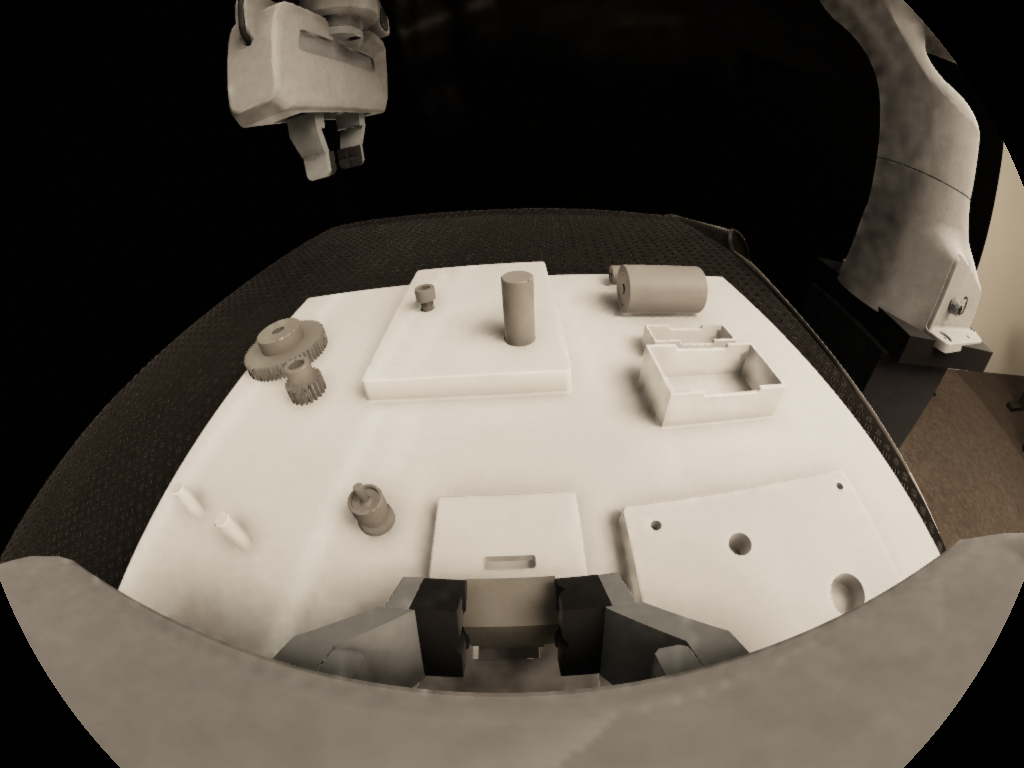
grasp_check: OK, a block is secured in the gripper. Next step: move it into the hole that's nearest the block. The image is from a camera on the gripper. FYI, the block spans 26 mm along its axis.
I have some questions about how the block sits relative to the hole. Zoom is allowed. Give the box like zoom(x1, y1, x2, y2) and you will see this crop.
zoom(450, 540, 590, 680)
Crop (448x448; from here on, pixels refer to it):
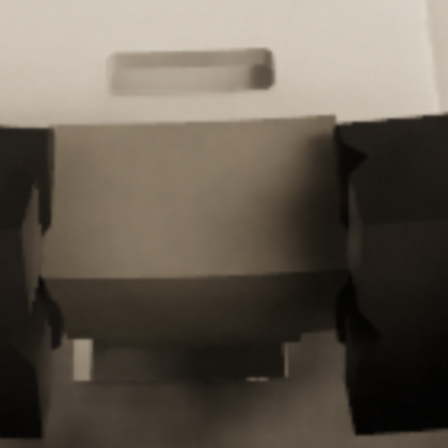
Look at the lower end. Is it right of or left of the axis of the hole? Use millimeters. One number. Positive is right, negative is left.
2.1
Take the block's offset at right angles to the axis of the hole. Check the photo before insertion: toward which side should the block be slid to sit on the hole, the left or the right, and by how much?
The left, 2.1 mm
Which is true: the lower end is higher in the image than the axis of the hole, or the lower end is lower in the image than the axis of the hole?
higher
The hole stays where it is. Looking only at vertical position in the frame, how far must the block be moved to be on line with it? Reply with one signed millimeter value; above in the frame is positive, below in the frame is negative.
-1.8 mm
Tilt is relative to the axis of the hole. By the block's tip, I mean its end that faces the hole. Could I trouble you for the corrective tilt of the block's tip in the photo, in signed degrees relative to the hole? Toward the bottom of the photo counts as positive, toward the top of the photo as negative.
-4°
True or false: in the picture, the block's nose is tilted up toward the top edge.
False
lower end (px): (201, 304)
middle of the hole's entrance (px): (179, 329)
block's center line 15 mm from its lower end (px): (197, 248)
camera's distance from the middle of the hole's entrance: 11.5 cm
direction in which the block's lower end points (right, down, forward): [0.02, 0.83, 0.56]
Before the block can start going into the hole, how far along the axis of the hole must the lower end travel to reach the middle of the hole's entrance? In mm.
Can't tell exactly when looking along the axis: probably 0 to 8 mm. A look from the side would help.
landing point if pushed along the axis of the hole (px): (203, 310)
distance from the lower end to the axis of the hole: 2.7 mm
